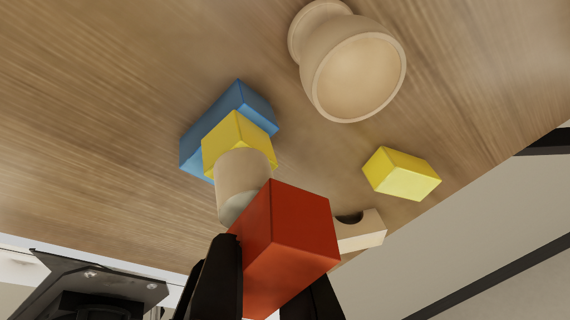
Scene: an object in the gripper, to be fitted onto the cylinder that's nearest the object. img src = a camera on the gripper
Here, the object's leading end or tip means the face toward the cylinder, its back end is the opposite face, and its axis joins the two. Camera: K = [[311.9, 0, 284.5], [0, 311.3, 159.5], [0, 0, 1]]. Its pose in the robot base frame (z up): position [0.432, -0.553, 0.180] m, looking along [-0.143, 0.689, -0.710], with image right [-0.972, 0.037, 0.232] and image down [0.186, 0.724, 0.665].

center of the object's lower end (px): [265, 227]
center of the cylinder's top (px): [250, 212]
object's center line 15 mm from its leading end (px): [265, 256]
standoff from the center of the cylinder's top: 6.4 mm
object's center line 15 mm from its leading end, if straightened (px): [271, 256]
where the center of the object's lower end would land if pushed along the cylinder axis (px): [262, 216]

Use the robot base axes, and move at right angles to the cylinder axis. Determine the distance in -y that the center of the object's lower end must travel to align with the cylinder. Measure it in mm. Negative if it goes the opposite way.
+4.9

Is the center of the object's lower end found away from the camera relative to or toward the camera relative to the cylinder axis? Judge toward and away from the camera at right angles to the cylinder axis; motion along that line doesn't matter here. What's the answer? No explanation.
away

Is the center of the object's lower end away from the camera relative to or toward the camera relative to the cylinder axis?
away

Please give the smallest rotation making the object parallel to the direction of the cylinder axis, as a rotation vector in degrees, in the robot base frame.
[0, -10, 0]

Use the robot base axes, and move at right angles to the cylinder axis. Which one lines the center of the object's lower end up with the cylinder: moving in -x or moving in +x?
+x

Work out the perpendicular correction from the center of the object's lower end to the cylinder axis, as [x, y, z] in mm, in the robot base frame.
[5.2, -4.9, 0.0]

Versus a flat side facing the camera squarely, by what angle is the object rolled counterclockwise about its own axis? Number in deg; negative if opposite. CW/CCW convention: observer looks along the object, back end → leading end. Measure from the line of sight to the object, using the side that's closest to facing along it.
-29

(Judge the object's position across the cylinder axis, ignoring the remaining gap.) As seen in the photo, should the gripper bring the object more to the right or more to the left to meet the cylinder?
It should bring it more to the left.

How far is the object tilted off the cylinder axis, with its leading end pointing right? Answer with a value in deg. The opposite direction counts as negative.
+10
